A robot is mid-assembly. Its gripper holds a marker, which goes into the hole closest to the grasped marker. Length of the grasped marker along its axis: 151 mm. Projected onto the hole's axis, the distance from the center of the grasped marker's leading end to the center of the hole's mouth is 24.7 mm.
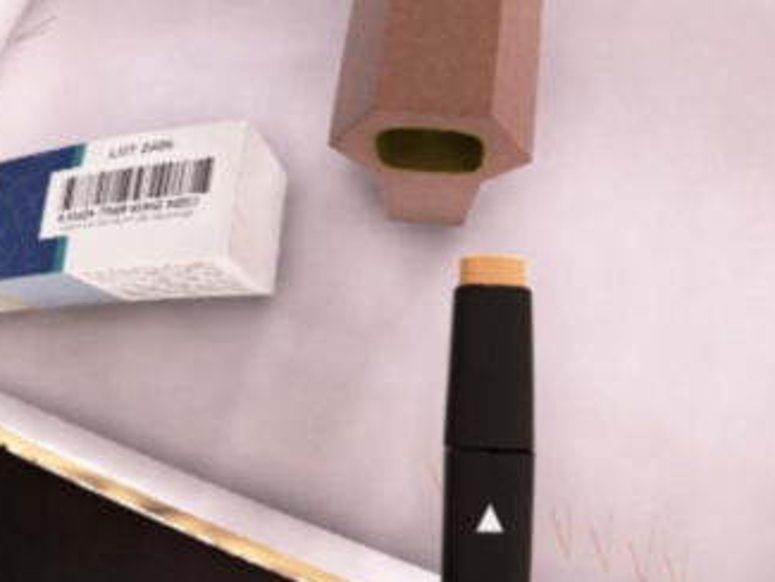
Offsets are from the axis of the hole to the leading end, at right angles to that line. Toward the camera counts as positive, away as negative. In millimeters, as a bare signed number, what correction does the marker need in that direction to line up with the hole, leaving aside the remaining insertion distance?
-15
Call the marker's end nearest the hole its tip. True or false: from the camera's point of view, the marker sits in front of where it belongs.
True
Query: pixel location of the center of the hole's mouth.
(429, 152)
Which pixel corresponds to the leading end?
(492, 261)
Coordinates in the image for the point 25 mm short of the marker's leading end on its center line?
(488, 417)
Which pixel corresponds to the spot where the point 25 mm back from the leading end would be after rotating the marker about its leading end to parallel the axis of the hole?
(479, 416)
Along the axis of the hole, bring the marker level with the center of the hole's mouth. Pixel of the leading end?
(503, 124)
